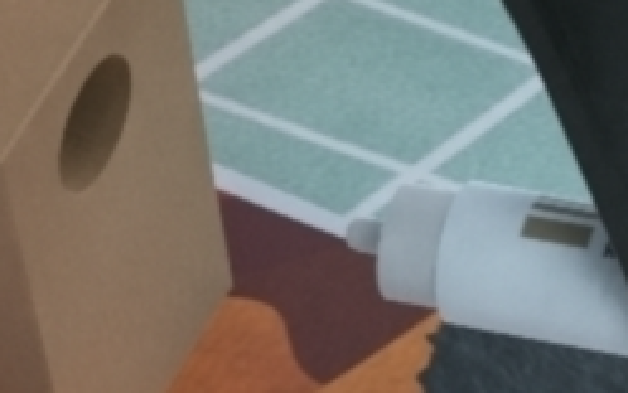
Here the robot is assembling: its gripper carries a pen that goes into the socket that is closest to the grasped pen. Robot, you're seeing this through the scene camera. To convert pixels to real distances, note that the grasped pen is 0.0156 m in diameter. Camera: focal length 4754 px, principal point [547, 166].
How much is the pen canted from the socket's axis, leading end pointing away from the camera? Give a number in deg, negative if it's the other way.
0

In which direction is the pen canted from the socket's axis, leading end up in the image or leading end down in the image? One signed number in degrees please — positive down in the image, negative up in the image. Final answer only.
9

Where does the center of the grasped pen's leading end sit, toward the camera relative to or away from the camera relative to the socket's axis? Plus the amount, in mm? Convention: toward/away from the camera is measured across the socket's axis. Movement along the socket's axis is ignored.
Toward, 1.3 mm

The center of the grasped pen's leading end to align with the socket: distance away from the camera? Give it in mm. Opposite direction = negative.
1.3
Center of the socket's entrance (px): [95, 124]
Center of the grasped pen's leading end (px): [346, 230]
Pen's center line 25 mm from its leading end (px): [563, 269]
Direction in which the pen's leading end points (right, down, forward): [-0.95, -0.17, 0.28]
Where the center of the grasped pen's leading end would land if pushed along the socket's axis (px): [85, 137]
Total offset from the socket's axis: 2.1 mm
